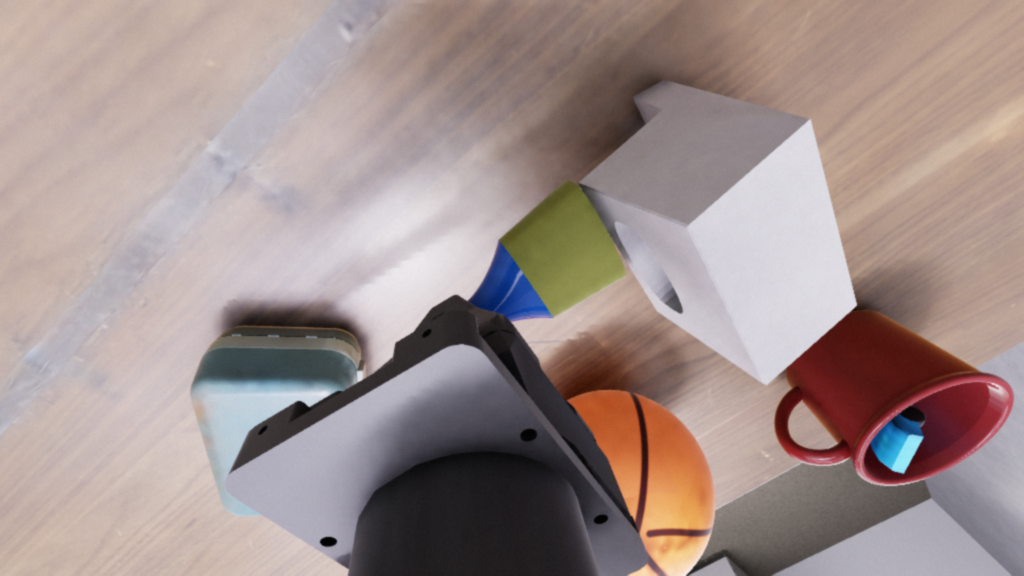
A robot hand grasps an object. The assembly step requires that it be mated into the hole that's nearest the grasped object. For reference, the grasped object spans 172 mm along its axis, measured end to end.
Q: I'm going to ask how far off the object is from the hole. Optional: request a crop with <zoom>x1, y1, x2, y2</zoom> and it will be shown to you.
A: <zoom>380, 50, 730, 400</zoom>
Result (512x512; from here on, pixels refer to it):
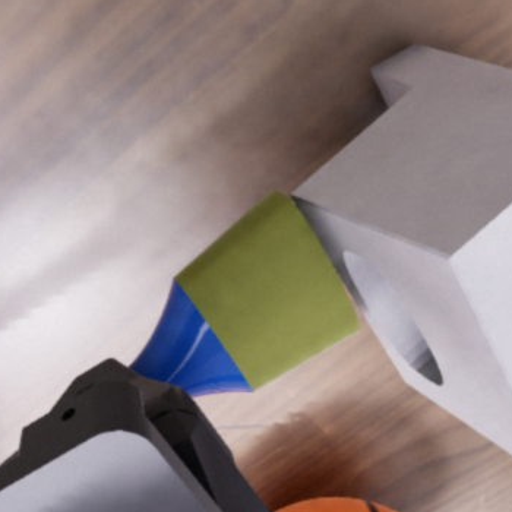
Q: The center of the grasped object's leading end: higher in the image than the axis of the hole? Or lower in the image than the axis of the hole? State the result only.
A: higher
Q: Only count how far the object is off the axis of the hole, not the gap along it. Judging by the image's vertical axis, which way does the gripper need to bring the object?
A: Down
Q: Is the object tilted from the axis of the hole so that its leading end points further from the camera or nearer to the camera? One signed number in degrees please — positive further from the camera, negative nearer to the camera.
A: 0
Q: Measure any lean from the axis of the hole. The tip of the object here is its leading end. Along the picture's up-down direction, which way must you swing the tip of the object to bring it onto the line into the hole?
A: Upward
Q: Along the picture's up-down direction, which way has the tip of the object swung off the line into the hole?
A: Downward
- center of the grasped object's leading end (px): (317, 264)
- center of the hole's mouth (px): (394, 321)
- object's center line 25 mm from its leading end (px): (250, 312)
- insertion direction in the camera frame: [0.76, -0.66, 0.01]
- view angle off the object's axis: 77 degrees
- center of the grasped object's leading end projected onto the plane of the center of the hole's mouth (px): (328, 254)
